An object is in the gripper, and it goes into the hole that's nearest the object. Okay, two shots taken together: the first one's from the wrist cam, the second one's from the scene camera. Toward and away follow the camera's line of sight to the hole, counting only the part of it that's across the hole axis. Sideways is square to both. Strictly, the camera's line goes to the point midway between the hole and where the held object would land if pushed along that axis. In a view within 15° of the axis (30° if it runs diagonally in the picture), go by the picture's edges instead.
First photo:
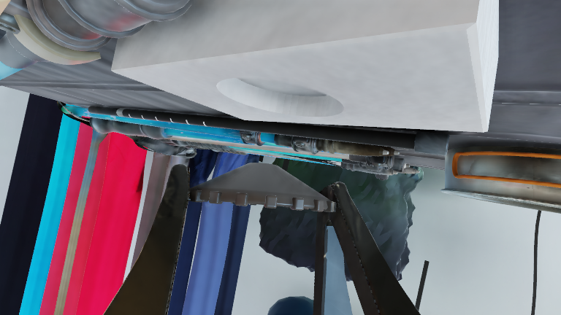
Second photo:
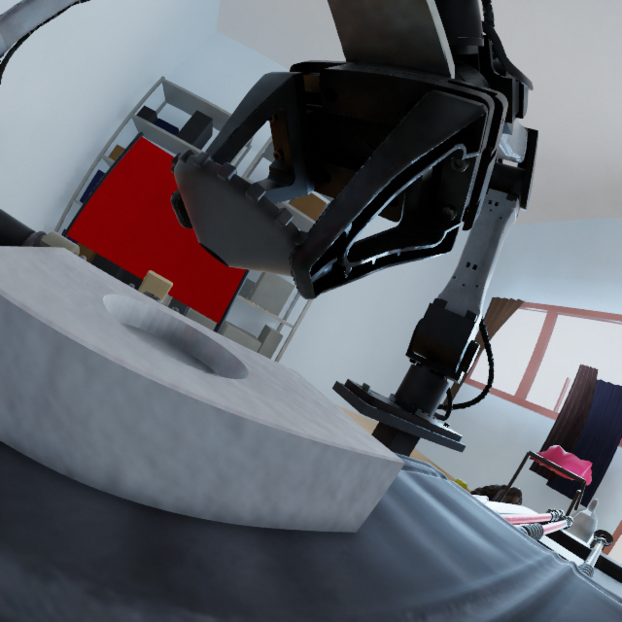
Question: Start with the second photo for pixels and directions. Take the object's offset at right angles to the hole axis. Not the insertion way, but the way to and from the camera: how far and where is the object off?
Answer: 1.1 mm too far from the camera
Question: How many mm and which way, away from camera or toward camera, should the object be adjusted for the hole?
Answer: 1.1 mm toward the camera.
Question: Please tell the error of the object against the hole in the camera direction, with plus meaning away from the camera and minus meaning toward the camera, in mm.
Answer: +1.1 mm
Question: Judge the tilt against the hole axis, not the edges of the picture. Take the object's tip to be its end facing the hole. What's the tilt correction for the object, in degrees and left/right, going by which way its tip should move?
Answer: 8° right
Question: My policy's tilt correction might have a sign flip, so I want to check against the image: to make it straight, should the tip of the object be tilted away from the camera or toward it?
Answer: The tip should be tilted away from the camera.
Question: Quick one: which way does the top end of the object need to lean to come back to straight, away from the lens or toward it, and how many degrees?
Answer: Toward the lens, 3°
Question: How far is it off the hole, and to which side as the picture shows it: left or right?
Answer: 1.6 mm to the left
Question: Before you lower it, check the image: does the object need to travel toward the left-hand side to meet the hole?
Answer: No
